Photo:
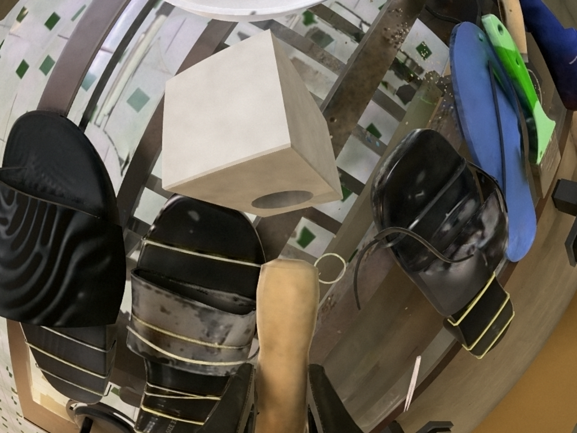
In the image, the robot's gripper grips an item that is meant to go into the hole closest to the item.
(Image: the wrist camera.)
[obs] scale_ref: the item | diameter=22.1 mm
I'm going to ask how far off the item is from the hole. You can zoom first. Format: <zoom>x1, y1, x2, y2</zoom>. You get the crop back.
<zoom>110, 73, 470, 433</zoom>
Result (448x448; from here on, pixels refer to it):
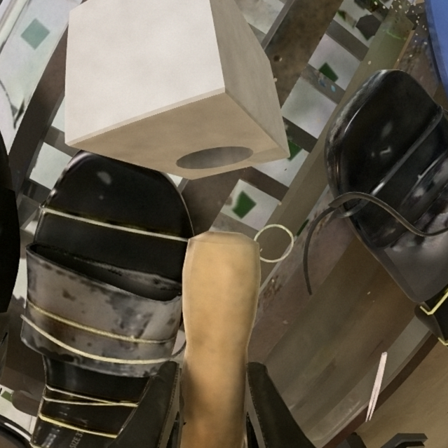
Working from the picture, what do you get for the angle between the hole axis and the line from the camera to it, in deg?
76 degrees
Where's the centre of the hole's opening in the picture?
(214, 158)
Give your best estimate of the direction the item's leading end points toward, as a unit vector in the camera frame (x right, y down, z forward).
[0.06, -0.99, 0.10]
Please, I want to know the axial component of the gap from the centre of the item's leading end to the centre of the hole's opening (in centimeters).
2.26 cm
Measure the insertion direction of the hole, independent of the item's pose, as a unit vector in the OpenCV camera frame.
[-0.15, -0.97, 0.19]
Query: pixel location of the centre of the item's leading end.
(224, 232)
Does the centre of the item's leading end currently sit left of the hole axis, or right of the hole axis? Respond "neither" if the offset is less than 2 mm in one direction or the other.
neither
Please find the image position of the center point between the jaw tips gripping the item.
(212, 375)
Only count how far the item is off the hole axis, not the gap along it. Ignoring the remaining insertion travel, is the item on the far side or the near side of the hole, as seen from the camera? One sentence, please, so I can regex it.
It is on the near side.
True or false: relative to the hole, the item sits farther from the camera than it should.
False
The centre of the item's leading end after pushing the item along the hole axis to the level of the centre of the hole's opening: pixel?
(213, 155)
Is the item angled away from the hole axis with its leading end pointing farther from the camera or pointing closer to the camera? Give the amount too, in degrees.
closer, 5 degrees
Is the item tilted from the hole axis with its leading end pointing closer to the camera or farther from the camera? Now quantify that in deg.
closer, 5 degrees
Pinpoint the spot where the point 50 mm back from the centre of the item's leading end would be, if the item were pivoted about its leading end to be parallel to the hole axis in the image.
(249, 395)
